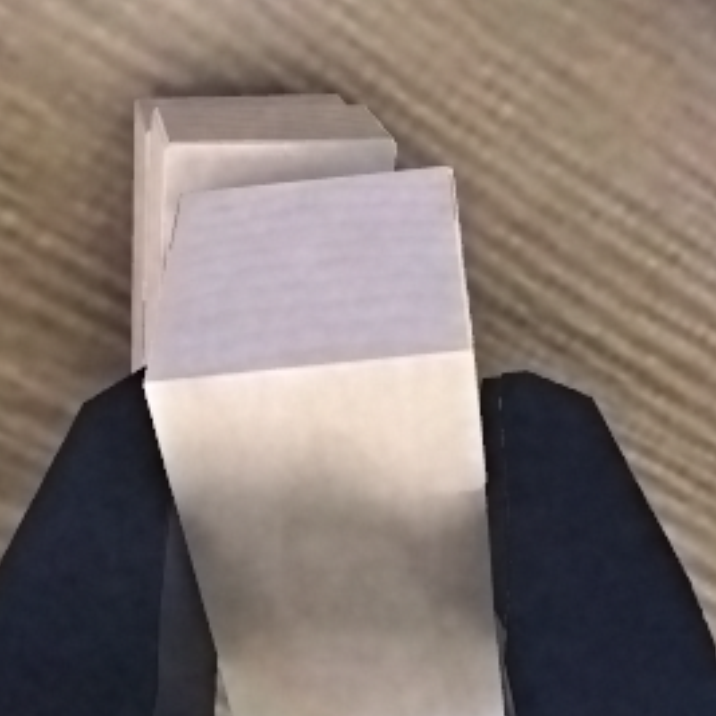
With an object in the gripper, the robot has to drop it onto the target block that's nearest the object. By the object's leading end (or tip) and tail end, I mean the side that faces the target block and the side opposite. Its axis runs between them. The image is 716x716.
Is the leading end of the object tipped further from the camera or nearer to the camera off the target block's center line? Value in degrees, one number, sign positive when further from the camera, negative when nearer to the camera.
-9
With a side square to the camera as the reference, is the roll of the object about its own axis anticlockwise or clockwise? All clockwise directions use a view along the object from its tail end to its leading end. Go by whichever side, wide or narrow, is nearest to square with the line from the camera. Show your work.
Across its leading end, its midline runs from (226, 400) to (473, 375)
Square to the camera, that would run from (224, 389) to (473, 386)
So it's rolled about 7° anticlockwise
So: Anticlockwise
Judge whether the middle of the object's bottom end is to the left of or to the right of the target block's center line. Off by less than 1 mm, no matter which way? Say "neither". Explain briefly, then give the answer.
Leading end at (349, 388), target block at (270, 369)
Gap along the axis ≈ 12.0 mm
Pushed straight on, it lands at (326, 340)
Its miss has a component of 62.4 px to the right
Scale that way ≈ 7.98 px/mm
Offset = 62.4 / 7.98 = 7.8 mm
So: Right
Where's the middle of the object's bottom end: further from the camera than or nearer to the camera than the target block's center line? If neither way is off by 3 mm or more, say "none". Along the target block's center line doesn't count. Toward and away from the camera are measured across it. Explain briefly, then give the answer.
Leading end at (349, 388), target block at (270, 369)
Gap along the axis ≈ 12.0 mm
Pushed straight on, it lands at (326, 340)
Its miss has a component of 2.7 px nearer to the camera
Scale that way ≈ 6.87 px/mm
Offset = 2.7 / 6.87 = 0.4 mm
So: none
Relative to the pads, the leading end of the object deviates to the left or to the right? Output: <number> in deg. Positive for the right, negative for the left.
-1
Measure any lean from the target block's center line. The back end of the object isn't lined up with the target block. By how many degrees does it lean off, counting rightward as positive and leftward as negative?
-18°
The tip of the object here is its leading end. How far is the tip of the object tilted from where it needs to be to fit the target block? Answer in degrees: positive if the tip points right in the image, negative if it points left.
+18°
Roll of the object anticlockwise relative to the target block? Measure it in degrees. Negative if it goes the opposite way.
13
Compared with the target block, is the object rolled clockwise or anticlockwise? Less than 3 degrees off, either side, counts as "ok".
Anticlockwise
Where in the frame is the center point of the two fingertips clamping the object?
(345, 422)
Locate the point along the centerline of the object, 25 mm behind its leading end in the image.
(349, 565)
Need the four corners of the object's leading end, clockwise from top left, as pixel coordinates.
(178, 191), (452, 163), (490, 550), (265, 571)
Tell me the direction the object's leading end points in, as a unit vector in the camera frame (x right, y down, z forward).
[-0.03, -0.50, 0.87]
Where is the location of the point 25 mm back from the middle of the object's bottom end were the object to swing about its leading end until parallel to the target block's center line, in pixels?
(409, 512)
